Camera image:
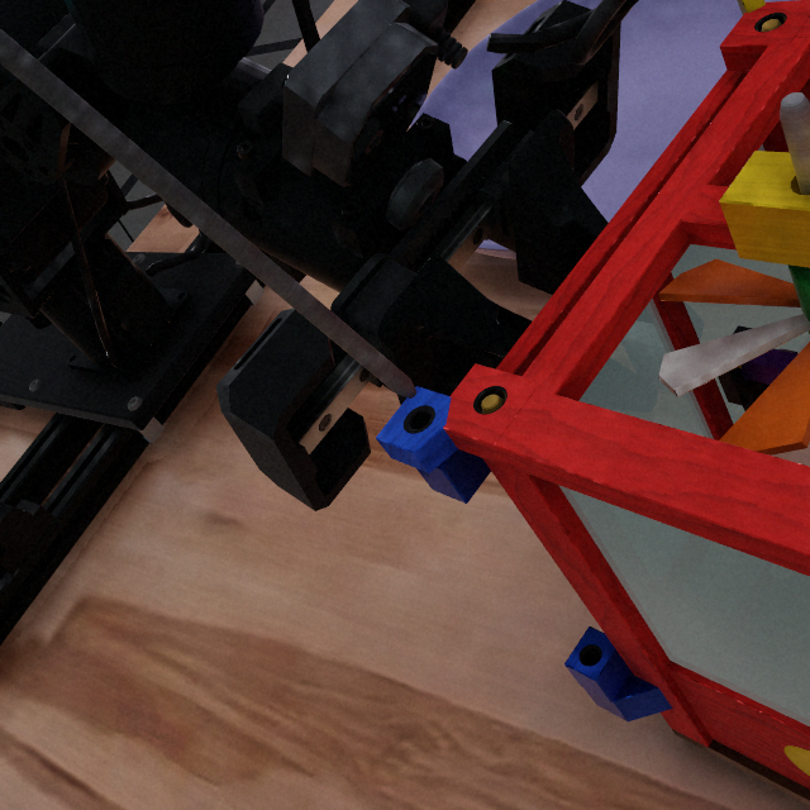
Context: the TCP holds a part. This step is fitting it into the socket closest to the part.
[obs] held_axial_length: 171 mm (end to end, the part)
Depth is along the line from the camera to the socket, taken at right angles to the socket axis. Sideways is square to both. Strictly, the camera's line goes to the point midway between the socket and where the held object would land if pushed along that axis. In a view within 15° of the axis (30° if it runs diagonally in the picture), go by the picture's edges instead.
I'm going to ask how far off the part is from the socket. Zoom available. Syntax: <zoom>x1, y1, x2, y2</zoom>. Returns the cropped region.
<zoom>300, 290, 480, 470</zoom>
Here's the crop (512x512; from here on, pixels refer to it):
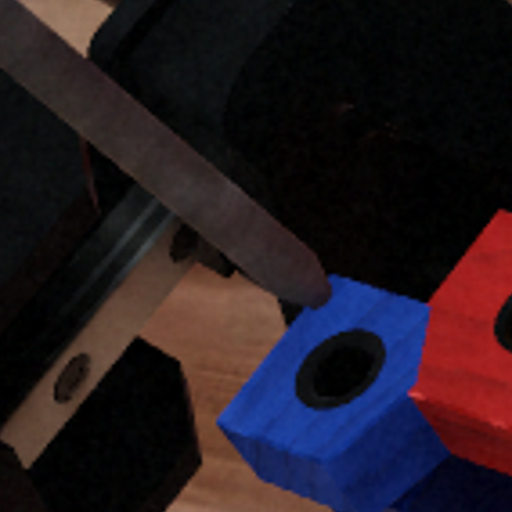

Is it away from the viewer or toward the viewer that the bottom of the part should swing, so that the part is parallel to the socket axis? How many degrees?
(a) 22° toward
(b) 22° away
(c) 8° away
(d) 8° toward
c

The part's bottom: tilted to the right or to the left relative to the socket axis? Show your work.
Bottom at (324,299)
20 mm back along its center line: (146,149)
If it were straight, that would be at (199,126)
The difference has a component of 56.1 px to the left
At about 13.6 px/mm, that's 56.1 / 13.6 = 4.1 mm
Its rear end leans asin(4.1 / 20) = 12° that way, so its bottom points to the right
Answer: right

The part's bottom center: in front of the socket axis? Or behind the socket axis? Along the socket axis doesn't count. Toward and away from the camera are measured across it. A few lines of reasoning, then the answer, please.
Bottom at (324,299), socket at (339,369)
Gap along the axis ≈ 4.8 mm
Pushed straight in, it lands at (352,338)
Its miss has a component of 17.8 px away from the viewer
Scale that way ≈ 8.22 px/mm
Offset = 17.8 / 8.22 = 2.2 mm
Answer: behind

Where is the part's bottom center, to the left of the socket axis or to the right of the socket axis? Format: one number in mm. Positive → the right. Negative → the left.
2.2

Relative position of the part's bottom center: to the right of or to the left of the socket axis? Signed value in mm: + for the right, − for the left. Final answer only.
2.2
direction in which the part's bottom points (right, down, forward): [0.66, 0.55, 0.51]
